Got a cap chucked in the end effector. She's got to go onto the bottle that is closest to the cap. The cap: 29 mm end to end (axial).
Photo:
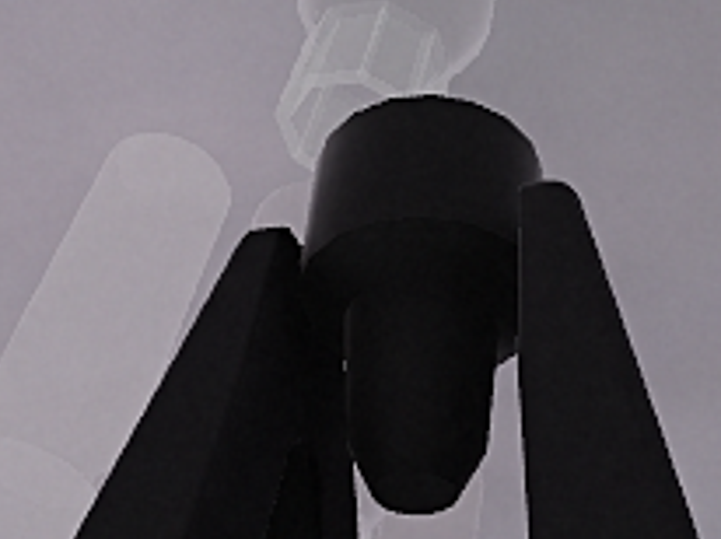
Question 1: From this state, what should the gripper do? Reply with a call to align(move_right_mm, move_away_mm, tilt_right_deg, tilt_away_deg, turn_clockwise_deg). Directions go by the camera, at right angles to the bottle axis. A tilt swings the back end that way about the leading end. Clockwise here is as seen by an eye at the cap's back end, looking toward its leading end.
align(-7.3, 3.0, -6, 1, 0)
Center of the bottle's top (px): (352, 132)
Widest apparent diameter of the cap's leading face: 227 px
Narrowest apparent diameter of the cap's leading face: 162 px
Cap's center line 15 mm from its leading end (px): (419, 325)
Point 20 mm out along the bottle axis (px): (297, 305)
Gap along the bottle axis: 6.5 mm
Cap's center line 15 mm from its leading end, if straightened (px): (397, 322)
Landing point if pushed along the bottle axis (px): (440, 129)
